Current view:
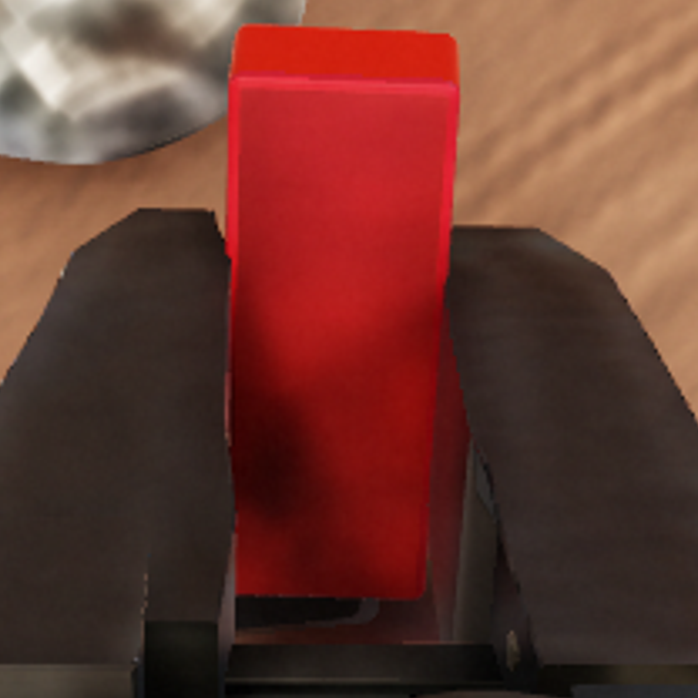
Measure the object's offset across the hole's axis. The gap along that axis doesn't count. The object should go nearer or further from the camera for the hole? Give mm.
Further, 3.4 mm.
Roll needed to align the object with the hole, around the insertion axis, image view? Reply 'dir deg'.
cw 4
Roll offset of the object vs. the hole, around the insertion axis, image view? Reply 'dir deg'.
ccw 4
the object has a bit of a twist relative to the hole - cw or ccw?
ccw
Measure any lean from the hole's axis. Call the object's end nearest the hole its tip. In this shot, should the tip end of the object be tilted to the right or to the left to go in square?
It should be tilted to the right.
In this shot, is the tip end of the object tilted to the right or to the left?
It's tilted to the left.
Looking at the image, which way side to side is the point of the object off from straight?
Left
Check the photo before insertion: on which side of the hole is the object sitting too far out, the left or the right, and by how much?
The right, 6.0 mm
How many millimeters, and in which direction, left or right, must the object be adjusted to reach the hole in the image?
6.0 mm, left
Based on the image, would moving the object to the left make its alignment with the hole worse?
No
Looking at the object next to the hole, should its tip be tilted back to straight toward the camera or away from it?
Its tip should be tilted back toward the camera.
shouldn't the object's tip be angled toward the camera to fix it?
yes
